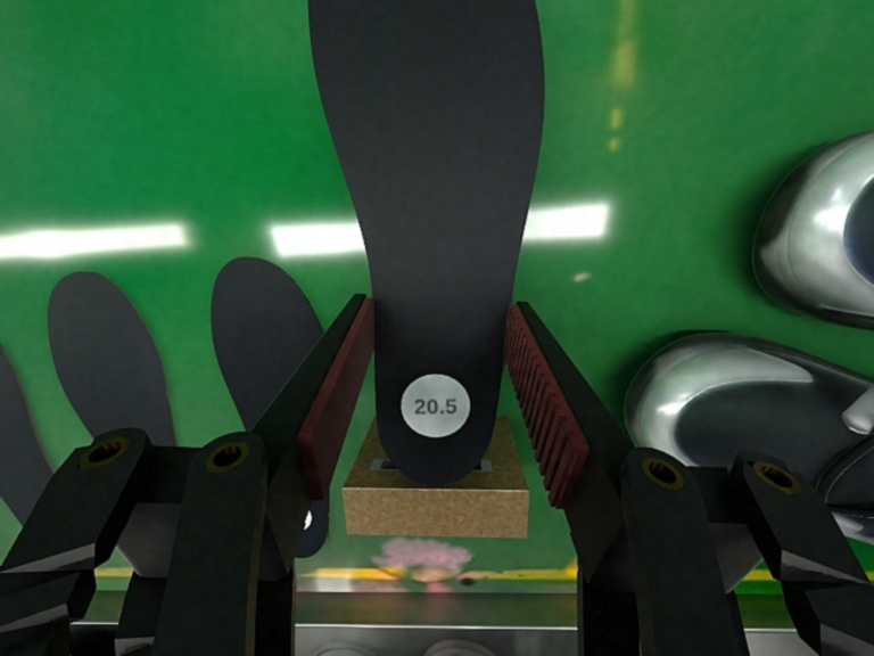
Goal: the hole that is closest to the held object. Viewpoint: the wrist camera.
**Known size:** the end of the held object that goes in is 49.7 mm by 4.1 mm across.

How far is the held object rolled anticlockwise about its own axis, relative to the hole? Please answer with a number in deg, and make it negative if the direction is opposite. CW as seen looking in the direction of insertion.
3
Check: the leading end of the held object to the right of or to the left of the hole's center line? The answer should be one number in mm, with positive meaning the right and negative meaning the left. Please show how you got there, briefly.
Leading end at x=437, y=480, hole at x=431, y=465
Gap along the axis ≈ 3.6 mm
Pushed straight in, it lands at x=437, y=487
Its miss has a component of 5.9 px to the right
Scale that way ≈ 2.01 px/mm
Offset = 5.9 / 2.01 = 2.9 mm
Answer: 2.9
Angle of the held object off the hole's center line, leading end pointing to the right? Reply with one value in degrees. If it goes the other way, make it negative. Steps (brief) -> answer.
Leading end at x=437, y=480
50 mm back along its center line: x=432, y=383
If it were straight, that would be at x=434, y=383
The difference has a component of 1.4 px to the left
At about 2.33 px/mm, that's 1.4 / 2.33 = 0.6 mm
Its tail end leans asin(0.6 / 50) = 1° that way, so its leading end points to the right
Answer: 1
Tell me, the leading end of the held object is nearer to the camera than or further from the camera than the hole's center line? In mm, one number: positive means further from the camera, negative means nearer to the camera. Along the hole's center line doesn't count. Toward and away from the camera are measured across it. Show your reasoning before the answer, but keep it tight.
Leading end at x=437, y=480, hole at x=431, y=465
Gap along the axis ≈ 3.6 mm
Pushed straight in, it lands at x=437, y=487
Its miss has a component of 22.4 px nearer to the camera
Scale that way ≈ 1.42 px/mm
Offset = 22.4 / 1.42 = 15.8 mm
Answer: -15.8
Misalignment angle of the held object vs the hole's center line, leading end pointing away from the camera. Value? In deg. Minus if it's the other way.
0
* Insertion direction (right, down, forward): [0.03, 0.96, 0.27]
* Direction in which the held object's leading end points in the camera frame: [0.04, 0.96, 0.27]
